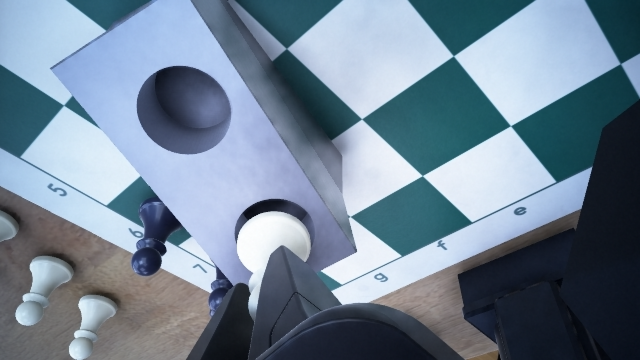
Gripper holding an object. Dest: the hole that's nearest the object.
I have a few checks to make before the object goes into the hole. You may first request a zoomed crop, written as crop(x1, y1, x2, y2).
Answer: crop(200, 160, 360, 320)
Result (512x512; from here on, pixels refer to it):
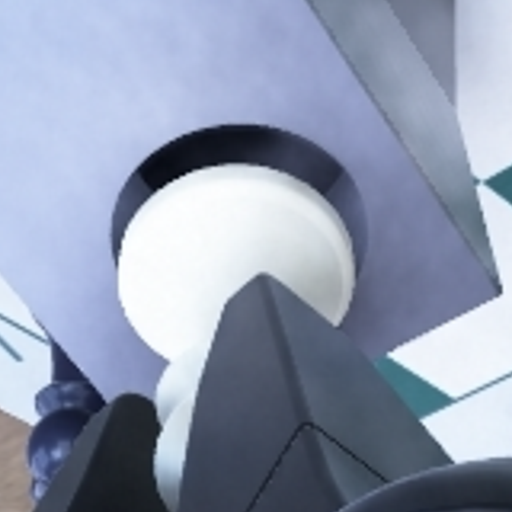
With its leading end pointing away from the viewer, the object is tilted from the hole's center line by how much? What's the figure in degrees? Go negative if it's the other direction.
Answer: 0
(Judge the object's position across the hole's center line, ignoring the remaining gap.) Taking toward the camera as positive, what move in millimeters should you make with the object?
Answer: 2.3 mm
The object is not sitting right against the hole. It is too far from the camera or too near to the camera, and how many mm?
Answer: Too far from the camera, by 2.3 mm.
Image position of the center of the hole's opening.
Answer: [240, 236]
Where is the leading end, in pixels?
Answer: [237, 260]
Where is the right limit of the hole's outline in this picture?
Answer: [368, 236]
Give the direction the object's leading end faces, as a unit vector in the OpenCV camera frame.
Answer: [-0.08, -0.44, 0.90]
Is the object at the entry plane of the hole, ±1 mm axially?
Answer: yes
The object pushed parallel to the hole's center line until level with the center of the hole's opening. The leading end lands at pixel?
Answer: [237, 259]
